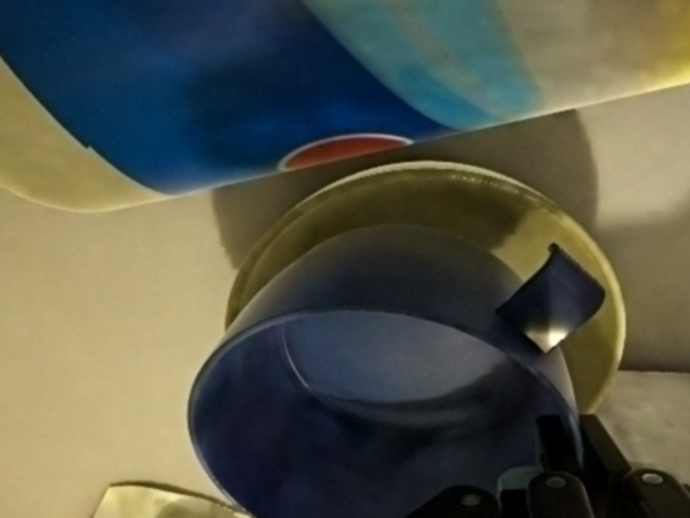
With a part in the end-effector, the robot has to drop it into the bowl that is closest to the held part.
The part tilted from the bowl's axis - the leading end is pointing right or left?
right
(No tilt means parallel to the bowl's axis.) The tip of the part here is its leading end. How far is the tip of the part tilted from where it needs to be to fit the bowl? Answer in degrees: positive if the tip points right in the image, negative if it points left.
+7°
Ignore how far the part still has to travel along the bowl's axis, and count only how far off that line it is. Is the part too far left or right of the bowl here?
left
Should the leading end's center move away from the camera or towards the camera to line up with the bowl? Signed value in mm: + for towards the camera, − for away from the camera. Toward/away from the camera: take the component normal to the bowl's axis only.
-13.2
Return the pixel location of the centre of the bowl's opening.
(430, 363)
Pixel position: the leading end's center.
(411, 346)
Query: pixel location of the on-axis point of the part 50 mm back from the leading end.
(388, 458)
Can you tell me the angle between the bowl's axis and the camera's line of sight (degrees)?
40°
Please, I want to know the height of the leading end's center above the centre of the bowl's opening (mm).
6.8 mm
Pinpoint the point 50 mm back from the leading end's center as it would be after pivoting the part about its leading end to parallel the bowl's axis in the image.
(411, 458)
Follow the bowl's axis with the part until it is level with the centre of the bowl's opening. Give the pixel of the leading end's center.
(411, 334)
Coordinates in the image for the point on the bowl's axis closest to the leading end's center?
(431, 375)
